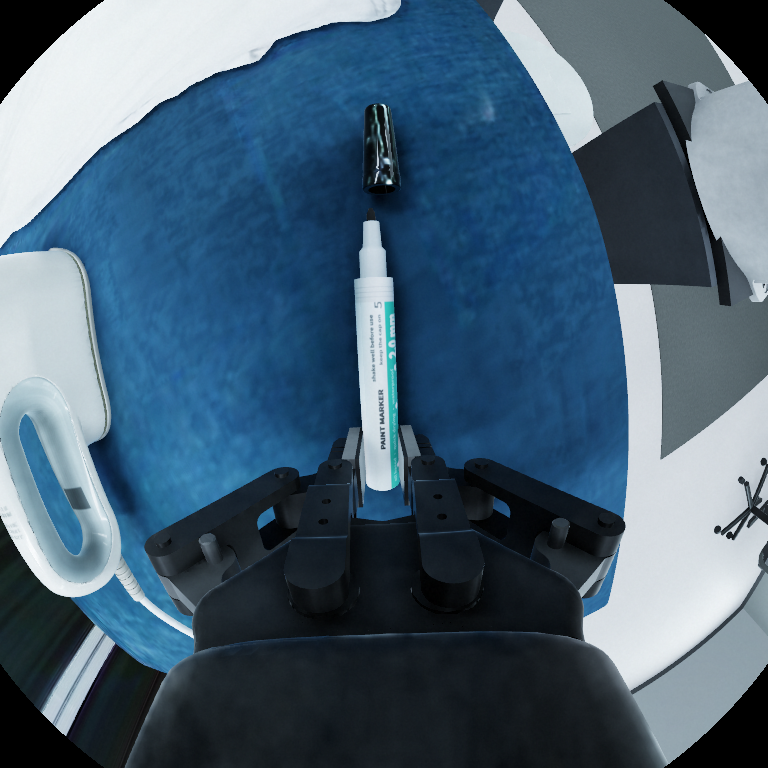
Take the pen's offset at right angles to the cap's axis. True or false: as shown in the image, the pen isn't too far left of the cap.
False

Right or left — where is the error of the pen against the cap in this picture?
Left

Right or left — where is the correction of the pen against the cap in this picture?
Right
